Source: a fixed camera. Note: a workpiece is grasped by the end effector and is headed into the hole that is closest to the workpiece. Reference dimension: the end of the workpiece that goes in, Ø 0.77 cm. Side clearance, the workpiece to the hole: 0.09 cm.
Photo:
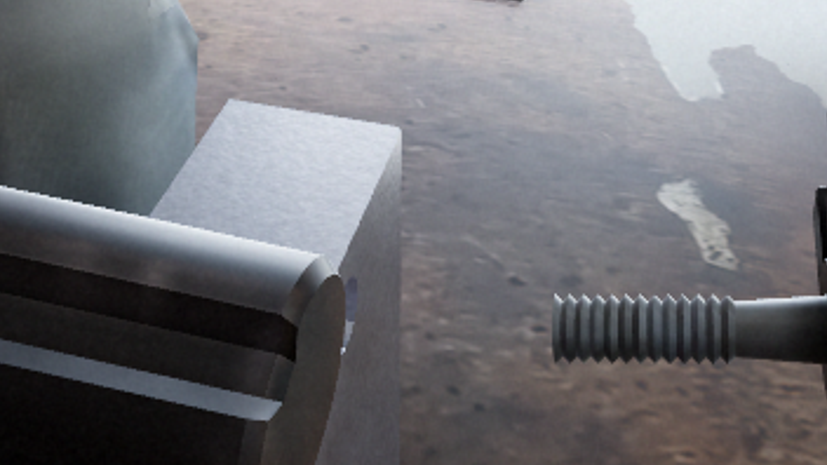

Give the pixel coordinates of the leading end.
x=556, y=328
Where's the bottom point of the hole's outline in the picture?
x=337, y=357
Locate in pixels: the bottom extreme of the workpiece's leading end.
x=555, y=363
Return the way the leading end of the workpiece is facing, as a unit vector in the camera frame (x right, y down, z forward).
[-0.99, 0.02, 0.15]
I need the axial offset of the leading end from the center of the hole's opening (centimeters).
2.40 cm
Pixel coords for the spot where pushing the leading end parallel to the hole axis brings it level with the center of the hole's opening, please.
x=352, y=291
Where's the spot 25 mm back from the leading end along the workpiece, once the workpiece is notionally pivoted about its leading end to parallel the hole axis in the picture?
x=776, y=369
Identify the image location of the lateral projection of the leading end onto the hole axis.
x=551, y=354
